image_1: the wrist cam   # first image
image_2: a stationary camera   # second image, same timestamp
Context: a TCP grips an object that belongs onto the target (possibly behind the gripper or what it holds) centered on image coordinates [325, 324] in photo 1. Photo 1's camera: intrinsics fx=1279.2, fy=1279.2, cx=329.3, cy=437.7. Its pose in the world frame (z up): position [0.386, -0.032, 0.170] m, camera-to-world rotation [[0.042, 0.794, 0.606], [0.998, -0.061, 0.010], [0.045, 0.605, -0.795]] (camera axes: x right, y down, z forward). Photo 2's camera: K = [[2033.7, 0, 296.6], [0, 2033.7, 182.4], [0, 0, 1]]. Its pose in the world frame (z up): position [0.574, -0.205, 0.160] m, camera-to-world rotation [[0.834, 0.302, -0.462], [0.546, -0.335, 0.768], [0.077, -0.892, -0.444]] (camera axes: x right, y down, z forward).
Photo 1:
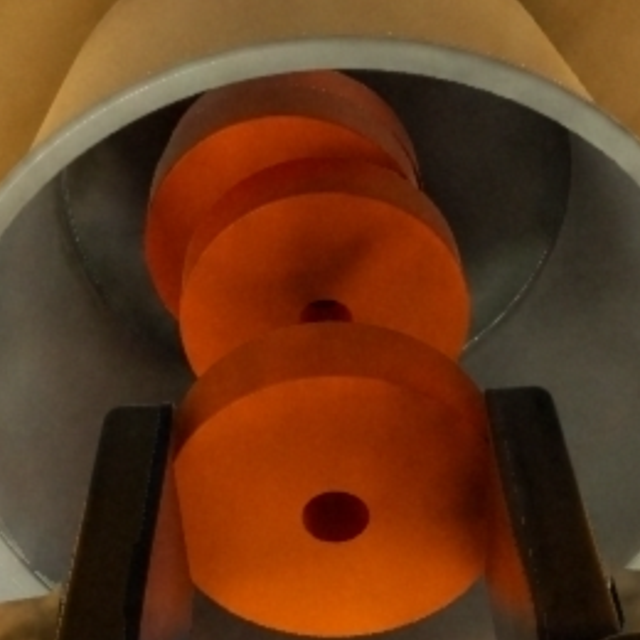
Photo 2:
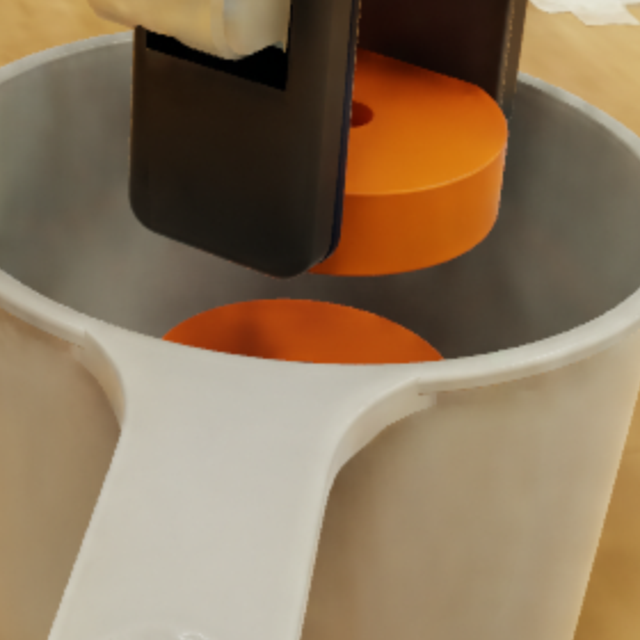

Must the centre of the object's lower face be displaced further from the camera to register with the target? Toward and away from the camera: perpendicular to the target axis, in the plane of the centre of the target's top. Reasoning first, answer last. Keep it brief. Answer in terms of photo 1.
Photo 1: leading end at x=333, y=458, target at x=325, y=324
Photo 2: leading end at x=334, y=193, target at x=303, y=375
Let g be the gap along the axis, d the offset away from photo 1's camera, and s the offset to the right in photo 1
s ≈ -0.2 mm
In photo 1 it looks 14.8 mm out along the axis: 0.53 g + 0.85 d = 14.8
In photo 2 it looks 20.3 mm out along the axis: 0.85 g - 0.26 d + 0.46 s = 20.3
Solving: g = 24.6 mm, d = 2.1 mm
=> no

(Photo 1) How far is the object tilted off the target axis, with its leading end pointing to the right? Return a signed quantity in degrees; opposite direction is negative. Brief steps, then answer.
Leading end at x=333, y=458
10 mm back along its center line: x=335, y=517
If it were straight, that would be at x=338, y=517
The difference has a component of 2.9 px to the left
At about 9.54 px/mm, that's 2.9 / 9.54 = 0.3 mm
Its rear end leans asin(0.3 / 10) = 2° that way, so its leading end points to the right
=> 2
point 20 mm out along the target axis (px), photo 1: x=332, y=419
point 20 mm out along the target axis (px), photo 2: x=317, y=224
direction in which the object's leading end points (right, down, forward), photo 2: [-0.07, 0.88, 0.47]
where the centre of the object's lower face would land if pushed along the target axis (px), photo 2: x=316, y=382
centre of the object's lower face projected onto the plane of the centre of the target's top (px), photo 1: x=324, y=337

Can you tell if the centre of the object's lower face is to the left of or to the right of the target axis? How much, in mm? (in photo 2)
right, 1.6 mm

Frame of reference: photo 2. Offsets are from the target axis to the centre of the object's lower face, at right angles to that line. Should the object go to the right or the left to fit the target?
It should go to the left.
